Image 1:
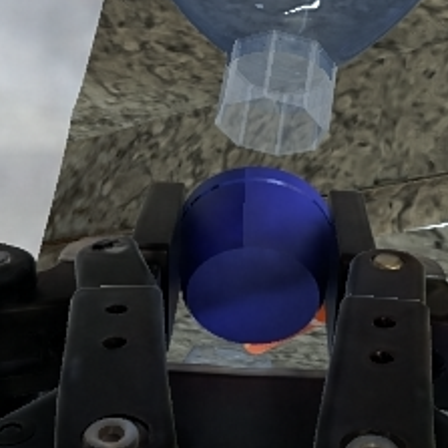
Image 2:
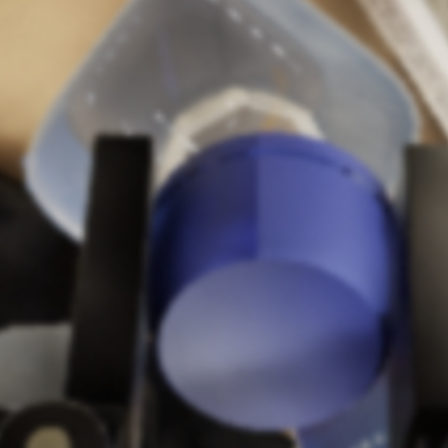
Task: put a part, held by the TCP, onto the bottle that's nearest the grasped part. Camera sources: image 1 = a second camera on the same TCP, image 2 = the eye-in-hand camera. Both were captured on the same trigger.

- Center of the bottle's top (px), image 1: [270, 126]
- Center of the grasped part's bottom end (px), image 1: [255, 225]
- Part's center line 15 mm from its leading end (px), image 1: [253, 274]
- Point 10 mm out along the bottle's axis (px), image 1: [264, 164]
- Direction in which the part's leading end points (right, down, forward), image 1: [0.02, -0.59, 0.81]
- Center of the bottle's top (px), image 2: [253, 185]
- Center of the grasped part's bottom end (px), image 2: [272, 235]
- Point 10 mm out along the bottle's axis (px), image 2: [261, 195]
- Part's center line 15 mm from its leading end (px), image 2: [271, 311]
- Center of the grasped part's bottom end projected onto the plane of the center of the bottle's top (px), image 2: [250, 204]
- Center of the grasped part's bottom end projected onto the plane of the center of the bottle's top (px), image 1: [273, 120]
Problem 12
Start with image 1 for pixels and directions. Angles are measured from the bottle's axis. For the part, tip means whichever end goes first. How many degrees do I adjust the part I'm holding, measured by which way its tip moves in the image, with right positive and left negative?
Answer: 4°
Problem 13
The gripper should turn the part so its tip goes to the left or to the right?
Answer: So the tip goes to the right.
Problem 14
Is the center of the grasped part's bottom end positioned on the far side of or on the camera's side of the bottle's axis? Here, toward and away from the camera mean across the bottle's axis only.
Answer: Camera's side
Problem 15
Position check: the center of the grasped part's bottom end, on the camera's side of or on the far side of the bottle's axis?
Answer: Camera's side
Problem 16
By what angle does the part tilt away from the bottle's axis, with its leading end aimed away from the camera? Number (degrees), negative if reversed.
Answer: 26
